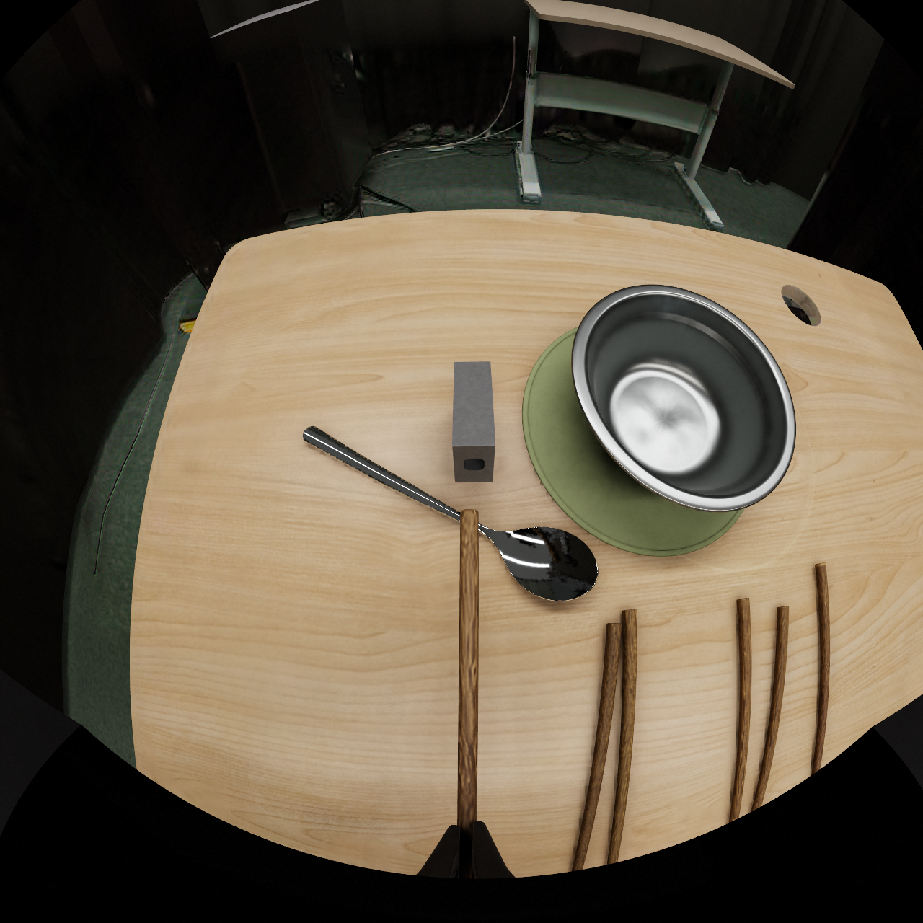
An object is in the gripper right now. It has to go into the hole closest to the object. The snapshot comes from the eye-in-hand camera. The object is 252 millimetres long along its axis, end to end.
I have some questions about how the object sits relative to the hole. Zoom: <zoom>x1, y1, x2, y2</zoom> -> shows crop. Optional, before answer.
<zoom>390, 420, 570, 600</zoom>
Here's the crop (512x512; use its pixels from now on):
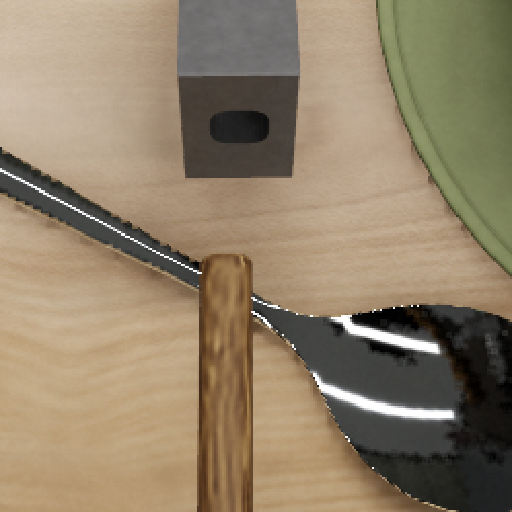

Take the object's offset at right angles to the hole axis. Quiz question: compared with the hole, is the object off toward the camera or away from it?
Toward it
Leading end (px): (226, 263)
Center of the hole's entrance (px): (239, 127)
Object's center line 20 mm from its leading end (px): (225, 395)
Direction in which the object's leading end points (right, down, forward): [0.01, -0.82, 0.57]
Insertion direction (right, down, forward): [0.00, -0.83, 0.56]
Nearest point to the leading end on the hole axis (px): (241, 275)
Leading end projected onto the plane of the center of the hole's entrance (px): (225, 113)
